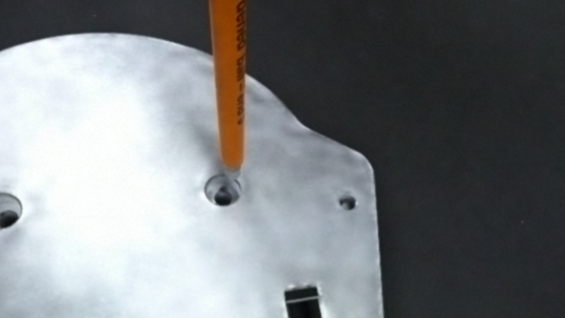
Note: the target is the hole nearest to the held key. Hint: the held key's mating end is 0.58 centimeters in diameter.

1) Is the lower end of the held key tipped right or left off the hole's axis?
Right
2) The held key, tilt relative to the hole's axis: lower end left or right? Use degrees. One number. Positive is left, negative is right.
-2
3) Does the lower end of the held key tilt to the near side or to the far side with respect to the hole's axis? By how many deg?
1 degree to the near side
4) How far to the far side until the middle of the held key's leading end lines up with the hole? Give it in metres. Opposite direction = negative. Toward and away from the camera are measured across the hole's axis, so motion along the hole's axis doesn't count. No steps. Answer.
-0.0033
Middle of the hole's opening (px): [223, 190]
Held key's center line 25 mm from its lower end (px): [231, 134]
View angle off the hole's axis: 27 degrees
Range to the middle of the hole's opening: 18.2 cm
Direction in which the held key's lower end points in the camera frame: [-0.19, 0.35, 0.92]
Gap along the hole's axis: 0.0054 m
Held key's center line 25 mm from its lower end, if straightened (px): [234, 136]
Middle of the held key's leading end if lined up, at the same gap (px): [223, 183]
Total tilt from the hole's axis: 2 degrees
